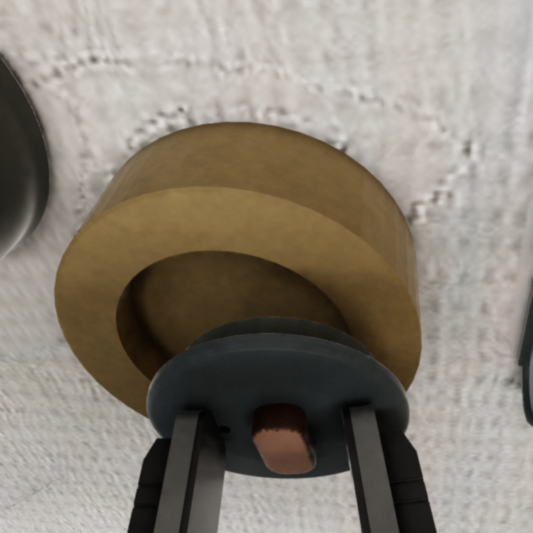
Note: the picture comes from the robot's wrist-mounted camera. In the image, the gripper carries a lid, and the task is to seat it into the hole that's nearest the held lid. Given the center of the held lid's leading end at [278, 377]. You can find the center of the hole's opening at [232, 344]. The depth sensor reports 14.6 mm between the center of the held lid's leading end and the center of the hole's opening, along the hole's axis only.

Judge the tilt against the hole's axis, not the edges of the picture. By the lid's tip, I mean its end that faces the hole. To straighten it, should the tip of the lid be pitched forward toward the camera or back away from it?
The tip should be pitched back away from the camera.
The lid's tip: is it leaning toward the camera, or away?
toward
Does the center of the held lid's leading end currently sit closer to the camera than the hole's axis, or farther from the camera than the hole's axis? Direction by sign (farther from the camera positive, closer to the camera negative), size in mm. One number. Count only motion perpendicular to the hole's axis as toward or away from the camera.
-9
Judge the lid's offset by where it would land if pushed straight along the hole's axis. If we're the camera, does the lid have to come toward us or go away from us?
away from us
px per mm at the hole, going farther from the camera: 2.4
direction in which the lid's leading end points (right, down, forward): [0.05, -0.73, 0.68]
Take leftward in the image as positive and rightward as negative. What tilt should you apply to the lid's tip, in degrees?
-6°
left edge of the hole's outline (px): [115, 319]
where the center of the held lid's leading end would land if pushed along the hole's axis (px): [286, 334]
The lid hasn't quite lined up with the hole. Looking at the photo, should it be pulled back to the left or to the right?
It should be pulled back to the left.
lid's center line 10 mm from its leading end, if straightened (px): [273, 410]
